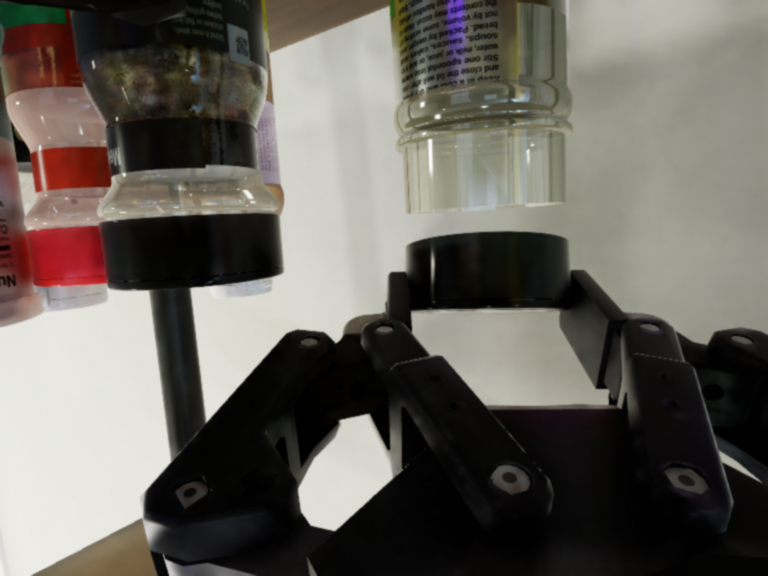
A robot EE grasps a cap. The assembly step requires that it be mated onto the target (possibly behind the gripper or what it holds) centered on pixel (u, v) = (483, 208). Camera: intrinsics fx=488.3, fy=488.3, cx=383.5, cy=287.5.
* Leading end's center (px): x=484, y=246
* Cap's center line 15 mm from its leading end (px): x=485, y=290
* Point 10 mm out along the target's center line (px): x=484, y=239
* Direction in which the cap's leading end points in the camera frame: [-0.01, -1.00, 0.08]
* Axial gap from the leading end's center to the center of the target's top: 12.6 mm
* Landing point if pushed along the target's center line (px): x=482, y=209
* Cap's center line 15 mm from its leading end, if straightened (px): x=485, y=290

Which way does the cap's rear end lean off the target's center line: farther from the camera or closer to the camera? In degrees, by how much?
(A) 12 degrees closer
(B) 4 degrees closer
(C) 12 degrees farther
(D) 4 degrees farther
A

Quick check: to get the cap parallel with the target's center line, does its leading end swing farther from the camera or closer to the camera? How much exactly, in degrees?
12 degrees closer

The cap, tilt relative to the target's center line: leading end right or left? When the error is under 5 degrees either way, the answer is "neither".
neither
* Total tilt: 12 degrees
